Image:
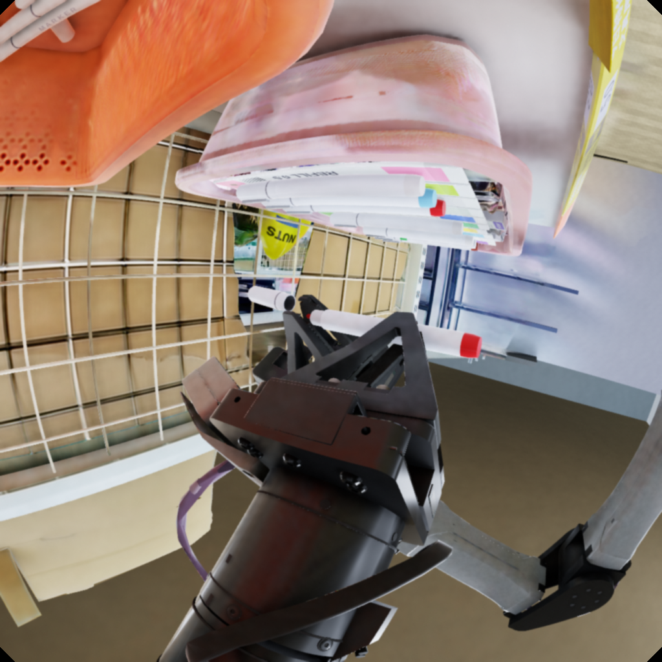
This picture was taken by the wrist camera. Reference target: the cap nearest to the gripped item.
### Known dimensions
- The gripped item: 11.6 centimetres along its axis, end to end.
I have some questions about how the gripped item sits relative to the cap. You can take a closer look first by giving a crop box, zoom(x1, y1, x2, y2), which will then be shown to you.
zoom(250, 260, 360, 370)
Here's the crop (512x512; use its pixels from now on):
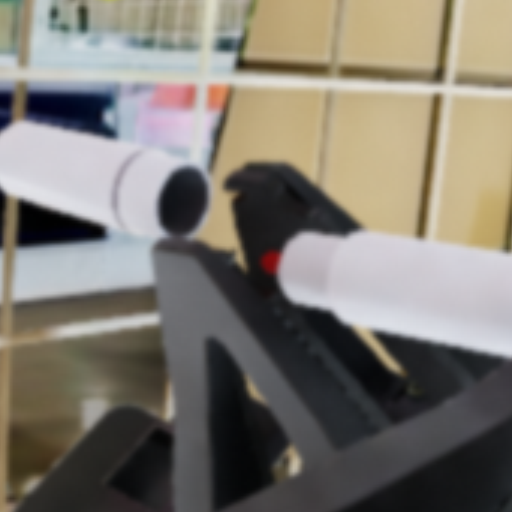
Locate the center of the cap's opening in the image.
(183, 202)
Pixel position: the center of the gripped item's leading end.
(263, 260)
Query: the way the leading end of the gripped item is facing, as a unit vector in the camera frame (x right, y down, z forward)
[-0.78, -0.16, 0.61]
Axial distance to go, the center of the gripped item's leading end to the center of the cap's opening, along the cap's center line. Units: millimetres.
20.2 mm
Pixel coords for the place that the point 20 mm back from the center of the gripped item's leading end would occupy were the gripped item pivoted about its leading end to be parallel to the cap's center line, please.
(371, 292)
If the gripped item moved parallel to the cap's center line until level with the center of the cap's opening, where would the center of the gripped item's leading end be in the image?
(166, 232)
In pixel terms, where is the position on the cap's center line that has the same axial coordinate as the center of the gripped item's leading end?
(280, 228)
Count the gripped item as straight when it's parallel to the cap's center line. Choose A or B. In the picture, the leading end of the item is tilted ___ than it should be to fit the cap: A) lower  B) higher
A
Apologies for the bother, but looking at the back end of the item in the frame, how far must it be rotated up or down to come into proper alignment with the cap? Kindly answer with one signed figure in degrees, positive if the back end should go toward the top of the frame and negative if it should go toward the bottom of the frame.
-5°
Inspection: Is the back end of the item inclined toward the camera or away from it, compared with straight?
The back end is inclined 4° toward the camera.
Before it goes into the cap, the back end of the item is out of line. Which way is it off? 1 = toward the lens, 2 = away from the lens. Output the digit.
1
